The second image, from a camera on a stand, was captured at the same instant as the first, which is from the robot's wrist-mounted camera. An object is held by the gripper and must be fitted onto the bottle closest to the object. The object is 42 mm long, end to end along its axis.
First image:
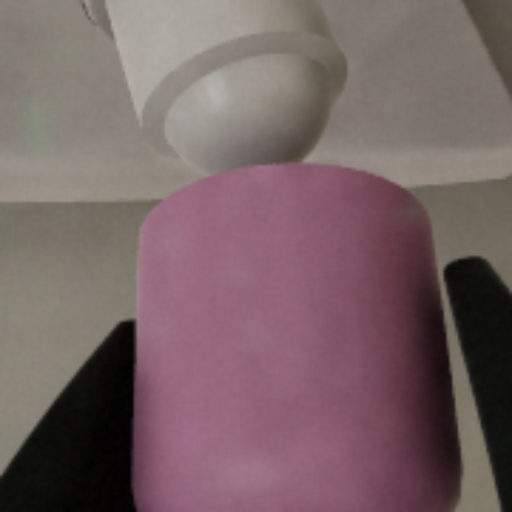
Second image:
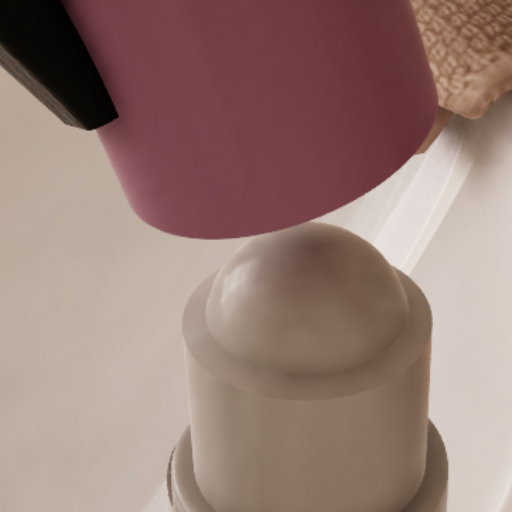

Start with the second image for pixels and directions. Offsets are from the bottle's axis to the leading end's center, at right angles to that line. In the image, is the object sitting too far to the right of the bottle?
No
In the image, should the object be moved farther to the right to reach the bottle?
Yes
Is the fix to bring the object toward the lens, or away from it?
Toward the lens, 2.0 mm.
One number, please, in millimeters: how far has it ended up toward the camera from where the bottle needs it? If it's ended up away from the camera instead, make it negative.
-2.0 mm
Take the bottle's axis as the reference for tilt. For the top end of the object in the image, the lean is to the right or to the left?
left
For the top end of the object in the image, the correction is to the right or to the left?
right
